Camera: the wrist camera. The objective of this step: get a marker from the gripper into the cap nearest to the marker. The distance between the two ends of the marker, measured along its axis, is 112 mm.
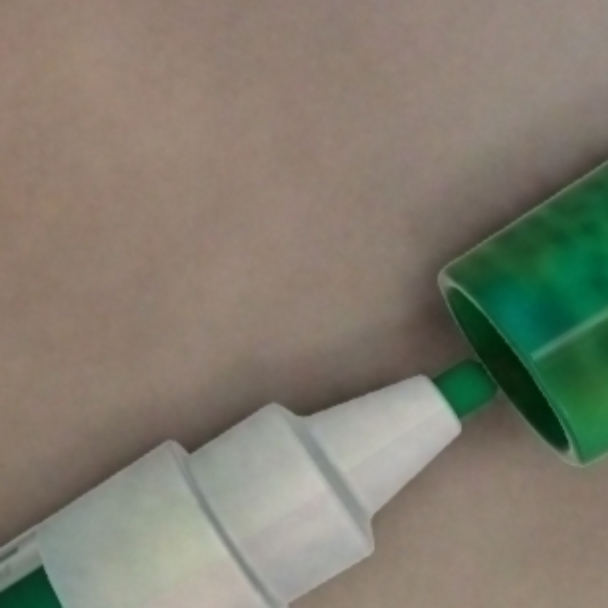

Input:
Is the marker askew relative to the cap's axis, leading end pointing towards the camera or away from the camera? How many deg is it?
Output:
0°

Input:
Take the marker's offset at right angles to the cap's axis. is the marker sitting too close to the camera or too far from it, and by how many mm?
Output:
too far from the camera, 2.2 mm

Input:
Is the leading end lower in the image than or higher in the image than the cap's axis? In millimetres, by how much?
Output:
Higher, 0.3 mm

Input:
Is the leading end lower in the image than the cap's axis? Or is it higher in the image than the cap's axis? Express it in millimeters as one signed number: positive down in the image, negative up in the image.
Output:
-0.3

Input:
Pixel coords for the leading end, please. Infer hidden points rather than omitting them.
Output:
[486, 374]

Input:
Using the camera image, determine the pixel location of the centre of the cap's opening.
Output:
[505, 368]

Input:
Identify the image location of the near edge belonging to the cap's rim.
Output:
[519, 360]

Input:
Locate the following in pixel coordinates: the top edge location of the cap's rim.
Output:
[447, 288]

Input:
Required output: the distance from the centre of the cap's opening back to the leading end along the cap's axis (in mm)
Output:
1.0 mm

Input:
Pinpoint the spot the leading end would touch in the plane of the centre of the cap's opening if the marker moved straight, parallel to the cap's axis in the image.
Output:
[498, 367]

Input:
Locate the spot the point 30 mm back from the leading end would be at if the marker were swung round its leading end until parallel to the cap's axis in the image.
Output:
[144, 581]
